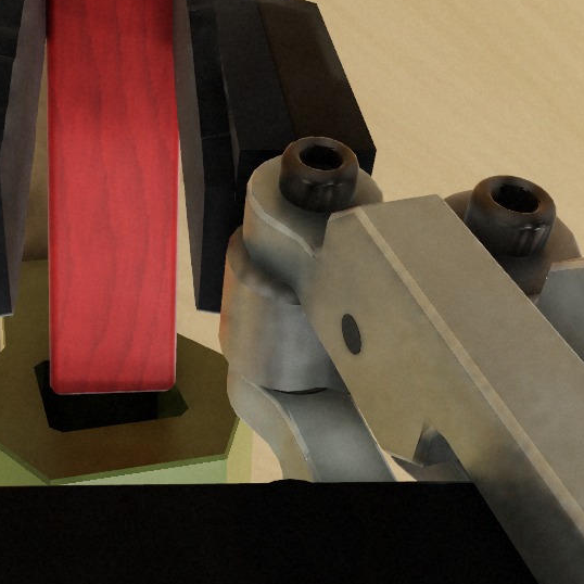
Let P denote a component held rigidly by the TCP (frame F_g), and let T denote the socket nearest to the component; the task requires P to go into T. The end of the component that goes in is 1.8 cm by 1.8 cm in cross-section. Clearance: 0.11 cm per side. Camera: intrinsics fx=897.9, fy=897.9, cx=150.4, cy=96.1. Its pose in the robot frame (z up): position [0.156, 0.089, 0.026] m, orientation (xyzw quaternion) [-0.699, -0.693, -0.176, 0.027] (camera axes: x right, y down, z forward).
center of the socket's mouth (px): (108, 386)
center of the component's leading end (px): (110, 366)
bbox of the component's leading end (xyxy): [49, 337, 176, 400]
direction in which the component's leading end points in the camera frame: [-0.01, 0.98, 0.21]
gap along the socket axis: 2 mm
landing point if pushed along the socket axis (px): (110, 379)
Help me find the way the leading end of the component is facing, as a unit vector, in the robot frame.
[1.00, 0.01, 0.01]
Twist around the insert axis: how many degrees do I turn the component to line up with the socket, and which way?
9.4°, counterclockwise
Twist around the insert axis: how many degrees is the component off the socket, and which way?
9.4°, clockwise
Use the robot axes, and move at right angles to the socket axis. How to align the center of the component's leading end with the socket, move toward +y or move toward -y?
-y
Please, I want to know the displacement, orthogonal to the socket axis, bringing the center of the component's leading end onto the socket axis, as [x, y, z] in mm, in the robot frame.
[0.0, -0.9, 1.8]
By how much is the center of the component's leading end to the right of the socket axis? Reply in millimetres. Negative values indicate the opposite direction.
0
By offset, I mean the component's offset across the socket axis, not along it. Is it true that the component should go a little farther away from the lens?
No
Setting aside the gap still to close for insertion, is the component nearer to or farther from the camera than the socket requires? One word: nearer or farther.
farther
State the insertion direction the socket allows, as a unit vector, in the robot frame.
[1.00, 0.01, 0.00]
